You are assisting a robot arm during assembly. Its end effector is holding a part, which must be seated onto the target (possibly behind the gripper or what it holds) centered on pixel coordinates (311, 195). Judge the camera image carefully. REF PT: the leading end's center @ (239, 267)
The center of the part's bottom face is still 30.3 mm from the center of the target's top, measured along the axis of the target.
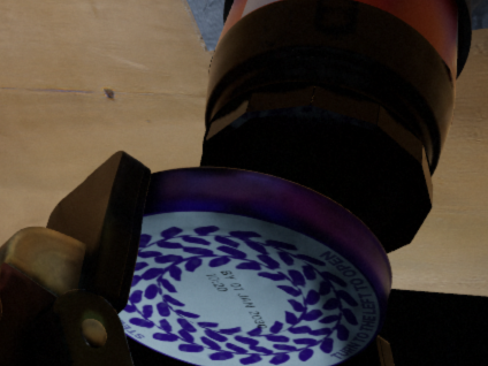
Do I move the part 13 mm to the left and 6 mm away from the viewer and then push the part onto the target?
No. That move goes the wrong way. Swing the part's tail end 2° to the left, pivoting on its leading end. Move the part 13 mm to the right and 6 mm away from the viewer. Then guide it straight on.
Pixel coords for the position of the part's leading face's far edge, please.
(226, 339)
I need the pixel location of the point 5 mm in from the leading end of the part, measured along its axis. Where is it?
(234, 287)
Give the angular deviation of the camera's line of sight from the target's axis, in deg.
49
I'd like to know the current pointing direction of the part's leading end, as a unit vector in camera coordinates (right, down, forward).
[0.11, -0.72, 0.68]
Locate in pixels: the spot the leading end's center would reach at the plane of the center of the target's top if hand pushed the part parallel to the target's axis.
(266, 168)
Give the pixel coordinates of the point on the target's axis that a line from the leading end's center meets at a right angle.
(291, 295)
